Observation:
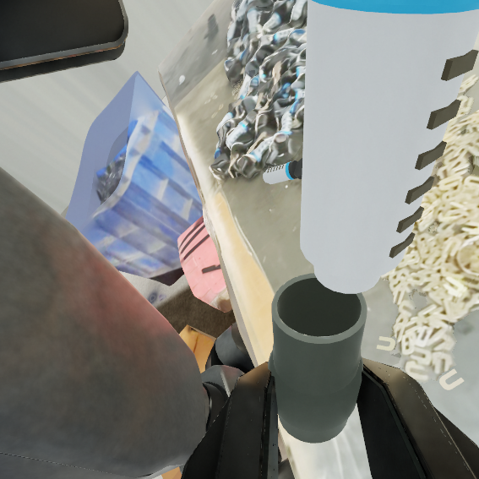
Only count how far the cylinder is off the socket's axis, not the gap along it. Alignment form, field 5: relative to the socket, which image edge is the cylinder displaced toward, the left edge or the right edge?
Right edge
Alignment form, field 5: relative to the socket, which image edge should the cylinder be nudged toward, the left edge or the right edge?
Left edge
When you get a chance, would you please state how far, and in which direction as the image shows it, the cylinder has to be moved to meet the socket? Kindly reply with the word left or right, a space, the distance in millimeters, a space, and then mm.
left 4 mm
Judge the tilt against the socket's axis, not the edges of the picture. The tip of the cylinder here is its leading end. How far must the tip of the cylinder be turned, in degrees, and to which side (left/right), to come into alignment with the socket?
3 degrees, right
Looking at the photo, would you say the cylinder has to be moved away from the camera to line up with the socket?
Yes
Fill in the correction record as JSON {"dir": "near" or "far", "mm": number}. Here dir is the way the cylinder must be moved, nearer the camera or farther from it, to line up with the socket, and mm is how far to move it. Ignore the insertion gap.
{"dir": "far", "mm": 11}
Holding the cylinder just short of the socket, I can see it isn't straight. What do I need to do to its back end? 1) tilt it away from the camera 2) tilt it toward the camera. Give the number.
1
